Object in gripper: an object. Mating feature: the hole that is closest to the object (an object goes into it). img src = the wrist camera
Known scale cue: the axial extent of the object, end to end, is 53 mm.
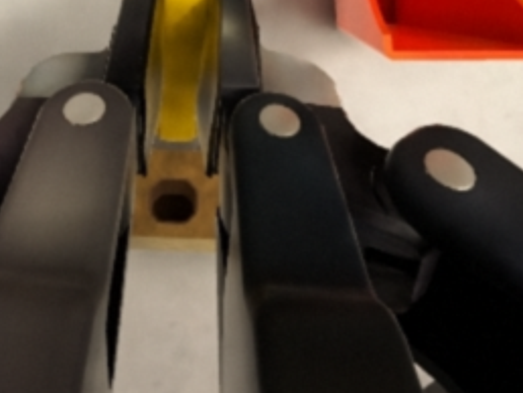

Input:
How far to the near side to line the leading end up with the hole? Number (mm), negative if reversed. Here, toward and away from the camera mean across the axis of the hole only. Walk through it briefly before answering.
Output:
Leading end at (177, 127), hole at (173, 200)
Gap along the axis ≈ 29.8 mm
Pushed straight in, it lands at (174, 166)
Its miss has a component of 33.9 px to the far side
Scale that way ≈ 3.41 px/mm
Offset = 33.9 / 3.41 = 9.9 mm
Final answer: 9.9

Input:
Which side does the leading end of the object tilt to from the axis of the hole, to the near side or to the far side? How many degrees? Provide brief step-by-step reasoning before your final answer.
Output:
If it were straight, the object would be seen about 23° from end-on
It's seen about 34° from end-on
Its tail end leans 34 - 23 = 11° to the far side, so its leading end points to the near side
Final answer: Near side, 11°

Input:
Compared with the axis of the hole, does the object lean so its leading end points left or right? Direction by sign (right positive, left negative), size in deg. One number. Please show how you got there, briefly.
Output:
Leading end at (177, 127)
30 mm back along its center line: (182, 50)
If it were straight, that would be at (180, 71)
The difference has a component of 0.1 px right
At about 4.45 px/mm, that's 0.1 / 4.45 = 0.0 mm
Its tail end leans asin(0.0 / 30) = 0° that way
Final answer: 0

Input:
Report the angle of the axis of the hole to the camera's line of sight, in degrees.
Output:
15°
